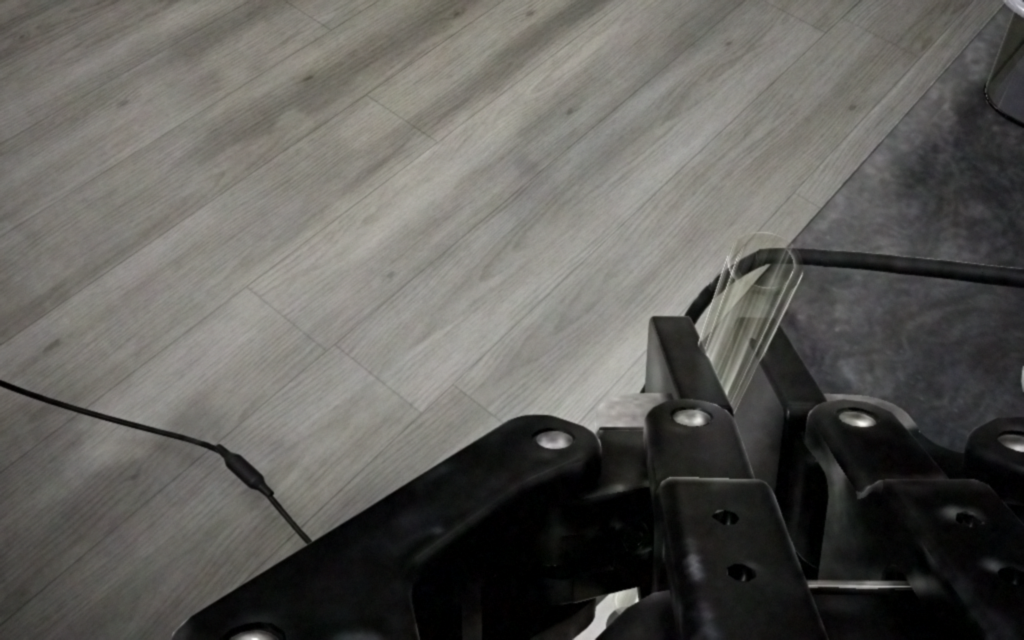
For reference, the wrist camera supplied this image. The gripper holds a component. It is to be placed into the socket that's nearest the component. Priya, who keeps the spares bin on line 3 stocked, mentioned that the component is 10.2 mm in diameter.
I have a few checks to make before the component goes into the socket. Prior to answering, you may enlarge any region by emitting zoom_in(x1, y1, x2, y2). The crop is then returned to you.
zoom_in(570, 520, 690, 640)
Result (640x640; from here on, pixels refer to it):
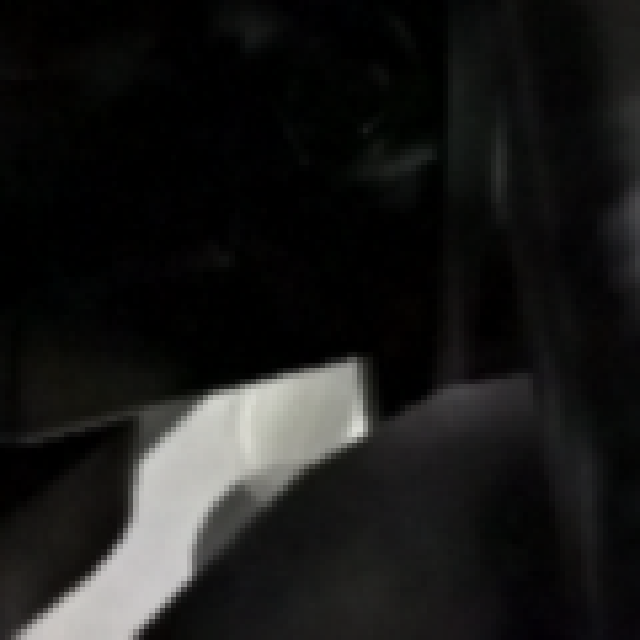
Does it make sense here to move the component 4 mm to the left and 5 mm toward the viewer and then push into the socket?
Not yet. Swing the component's back end 10° to the left and 24° away from the viewer, pivoting on its leading end. Then make that move, and guide it straight in.
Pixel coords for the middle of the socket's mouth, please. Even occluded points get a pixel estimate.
(291,555)
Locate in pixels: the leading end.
(309,436)
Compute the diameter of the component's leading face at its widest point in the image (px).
174 px
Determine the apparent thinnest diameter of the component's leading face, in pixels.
163 px
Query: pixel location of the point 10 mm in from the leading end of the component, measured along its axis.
(324,398)
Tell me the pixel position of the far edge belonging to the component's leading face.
(276,356)
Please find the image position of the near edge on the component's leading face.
(343,516)
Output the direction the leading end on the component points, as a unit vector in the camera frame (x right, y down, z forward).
[0.02, 0.48, 0.88]
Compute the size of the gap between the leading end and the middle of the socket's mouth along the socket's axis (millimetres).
3 mm
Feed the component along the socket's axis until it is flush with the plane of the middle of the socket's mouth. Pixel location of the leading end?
(320,457)
